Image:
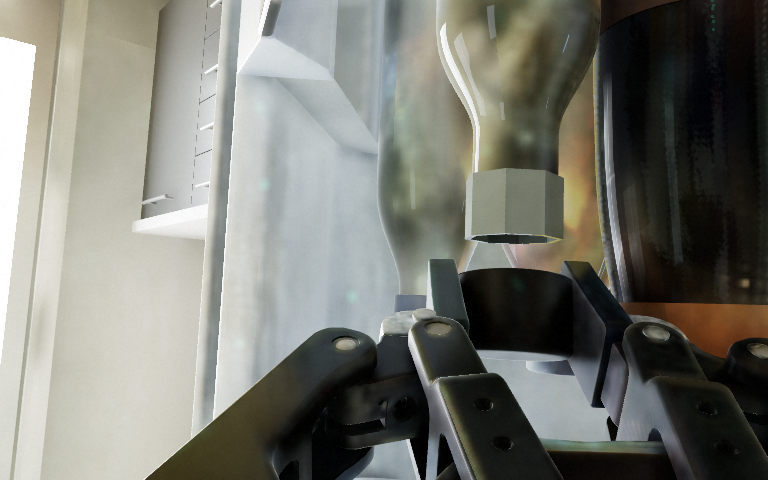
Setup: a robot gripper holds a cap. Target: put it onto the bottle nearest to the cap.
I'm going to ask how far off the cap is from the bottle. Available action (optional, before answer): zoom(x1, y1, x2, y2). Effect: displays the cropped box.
zoom(400, 180, 580, 360)
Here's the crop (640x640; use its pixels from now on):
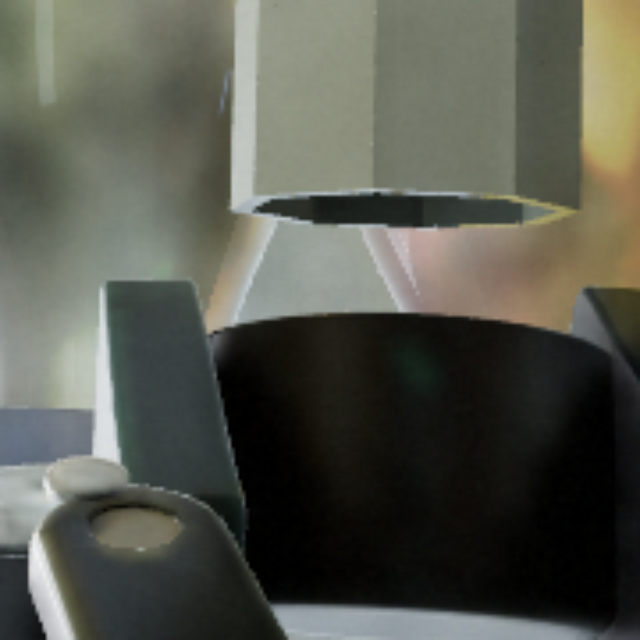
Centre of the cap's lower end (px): (400, 354)
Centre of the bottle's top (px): (399, 212)
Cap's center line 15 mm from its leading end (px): (396, 557)
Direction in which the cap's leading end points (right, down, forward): [0.07, -0.97, 0.24]
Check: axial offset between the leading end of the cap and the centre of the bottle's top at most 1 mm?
No
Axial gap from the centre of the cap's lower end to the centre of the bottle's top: 10 mm
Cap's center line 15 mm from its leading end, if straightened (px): (398, 558)
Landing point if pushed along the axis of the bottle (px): (402, 213)
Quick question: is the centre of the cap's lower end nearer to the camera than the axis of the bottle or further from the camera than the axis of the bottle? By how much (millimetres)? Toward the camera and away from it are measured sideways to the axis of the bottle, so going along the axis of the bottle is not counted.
Can't tell exactly from this view: somewhere between 8 mm nearer and 4 mm further. A closer look or another angle would help.
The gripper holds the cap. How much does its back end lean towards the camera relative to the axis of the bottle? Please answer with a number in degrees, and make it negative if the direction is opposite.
9
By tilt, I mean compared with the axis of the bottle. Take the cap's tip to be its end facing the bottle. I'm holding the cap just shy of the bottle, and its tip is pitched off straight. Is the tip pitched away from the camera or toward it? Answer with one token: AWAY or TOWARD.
AWAY
